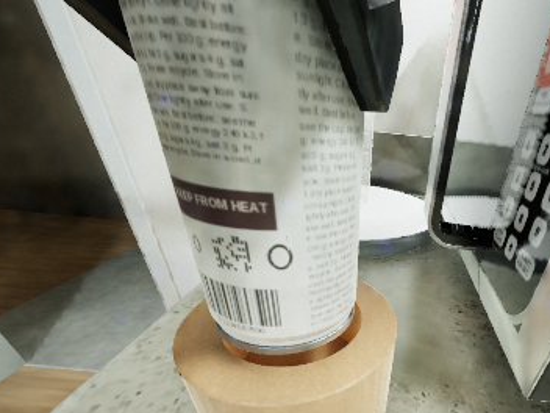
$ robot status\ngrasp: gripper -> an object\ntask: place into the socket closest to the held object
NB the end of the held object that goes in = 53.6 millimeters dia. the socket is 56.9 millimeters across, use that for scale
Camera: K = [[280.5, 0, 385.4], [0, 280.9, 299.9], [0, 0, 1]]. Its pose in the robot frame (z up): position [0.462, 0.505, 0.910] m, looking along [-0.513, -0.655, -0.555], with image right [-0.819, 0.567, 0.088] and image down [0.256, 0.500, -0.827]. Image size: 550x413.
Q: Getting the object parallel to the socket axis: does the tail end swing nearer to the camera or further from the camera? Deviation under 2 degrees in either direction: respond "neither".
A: neither

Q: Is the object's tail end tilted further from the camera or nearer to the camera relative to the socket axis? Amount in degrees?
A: further, 1 degree

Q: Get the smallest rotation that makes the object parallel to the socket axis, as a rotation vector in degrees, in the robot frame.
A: [-1, 1, 0]

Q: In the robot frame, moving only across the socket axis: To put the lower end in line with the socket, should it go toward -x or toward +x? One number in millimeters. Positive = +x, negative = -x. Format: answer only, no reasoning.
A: -3

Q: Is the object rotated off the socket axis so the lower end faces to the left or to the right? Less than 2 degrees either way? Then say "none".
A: none

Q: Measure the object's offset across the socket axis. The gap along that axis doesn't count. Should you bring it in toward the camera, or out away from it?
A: Out away from it

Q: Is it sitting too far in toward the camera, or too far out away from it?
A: Too far in toward the camera
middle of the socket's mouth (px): (295, 316)
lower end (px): (289, 310)
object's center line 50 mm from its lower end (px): (275, 179)
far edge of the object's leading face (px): (286, 279)
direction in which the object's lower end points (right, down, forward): [-0.10, 0.84, 0.54]
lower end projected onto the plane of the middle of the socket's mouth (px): (290, 320)
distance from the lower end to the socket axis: 3 mm
